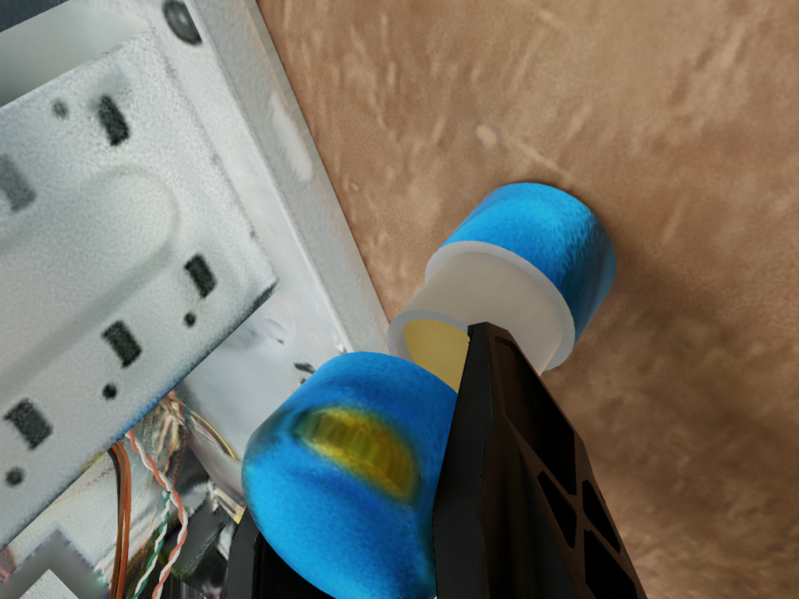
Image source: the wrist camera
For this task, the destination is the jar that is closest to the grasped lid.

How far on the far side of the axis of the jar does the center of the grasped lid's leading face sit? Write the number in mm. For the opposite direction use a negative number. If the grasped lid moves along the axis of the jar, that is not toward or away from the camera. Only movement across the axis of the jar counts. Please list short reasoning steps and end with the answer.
Leading end at (398, 441), jar at (450, 369)
Gap along the axis ≈ 20.2 mm
Pushed straight on, it lands at (463, 355)
Its miss has a component of 19.1 px closer to the camera
Scale that way ≈ 3.24 px/mm
Offset = 19.1 / 3.24 = 5.9 mm
Final answer: -5.9

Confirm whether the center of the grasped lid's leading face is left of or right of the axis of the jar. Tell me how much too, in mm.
right, 0.2 mm

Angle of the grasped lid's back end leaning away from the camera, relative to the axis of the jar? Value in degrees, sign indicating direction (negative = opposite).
-15

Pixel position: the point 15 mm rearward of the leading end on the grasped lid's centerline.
(347, 507)

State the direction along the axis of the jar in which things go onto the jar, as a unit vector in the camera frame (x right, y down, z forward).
[0.54, -0.61, 0.57]

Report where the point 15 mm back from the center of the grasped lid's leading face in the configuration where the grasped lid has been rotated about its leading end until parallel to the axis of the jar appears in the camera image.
(340, 518)
